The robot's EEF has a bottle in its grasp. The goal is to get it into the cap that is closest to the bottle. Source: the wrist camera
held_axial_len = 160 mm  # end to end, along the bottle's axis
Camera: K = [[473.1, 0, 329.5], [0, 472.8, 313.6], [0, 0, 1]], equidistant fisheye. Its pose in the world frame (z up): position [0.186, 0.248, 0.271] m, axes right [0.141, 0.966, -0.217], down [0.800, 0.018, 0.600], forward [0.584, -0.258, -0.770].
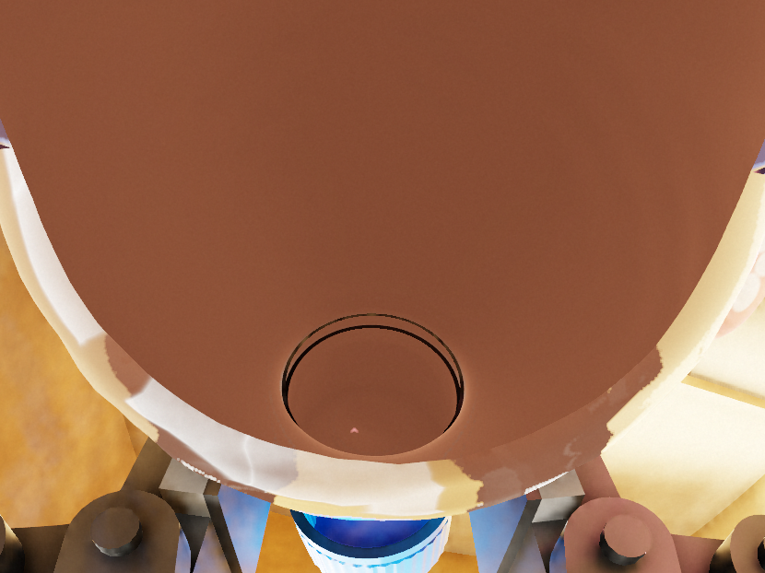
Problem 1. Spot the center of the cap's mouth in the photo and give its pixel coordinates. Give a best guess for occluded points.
(370, 483)

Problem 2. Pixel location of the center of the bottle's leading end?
(369, 447)

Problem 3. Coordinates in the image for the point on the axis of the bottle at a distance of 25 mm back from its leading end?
(374, 361)

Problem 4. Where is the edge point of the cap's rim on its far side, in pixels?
(362, 428)

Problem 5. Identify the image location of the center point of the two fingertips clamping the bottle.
(371, 396)

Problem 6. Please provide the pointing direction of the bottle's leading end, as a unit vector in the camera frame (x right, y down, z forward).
[0.04, 0.67, 0.74]

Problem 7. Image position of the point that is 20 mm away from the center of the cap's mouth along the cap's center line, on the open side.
(359, 408)

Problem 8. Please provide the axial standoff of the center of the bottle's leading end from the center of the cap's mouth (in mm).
5.9 mm

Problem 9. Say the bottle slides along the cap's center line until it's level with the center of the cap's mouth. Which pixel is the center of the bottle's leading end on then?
(372, 466)

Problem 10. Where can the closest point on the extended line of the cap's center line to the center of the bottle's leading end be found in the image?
(367, 464)

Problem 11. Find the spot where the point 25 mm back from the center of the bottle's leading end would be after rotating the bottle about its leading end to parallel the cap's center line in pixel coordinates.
(353, 335)

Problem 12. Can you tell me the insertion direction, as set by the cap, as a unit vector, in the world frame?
[1.00, 0.00, 0.00]

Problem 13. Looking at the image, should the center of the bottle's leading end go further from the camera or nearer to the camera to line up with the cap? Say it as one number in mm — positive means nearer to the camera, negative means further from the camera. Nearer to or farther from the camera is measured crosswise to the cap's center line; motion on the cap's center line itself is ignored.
3.5

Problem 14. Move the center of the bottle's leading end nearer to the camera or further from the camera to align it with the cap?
nearer

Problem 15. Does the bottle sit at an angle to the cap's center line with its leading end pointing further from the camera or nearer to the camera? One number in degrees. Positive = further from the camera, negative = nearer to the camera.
12

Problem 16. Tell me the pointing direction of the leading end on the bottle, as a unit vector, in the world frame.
[0.97, -0.14, -0.17]
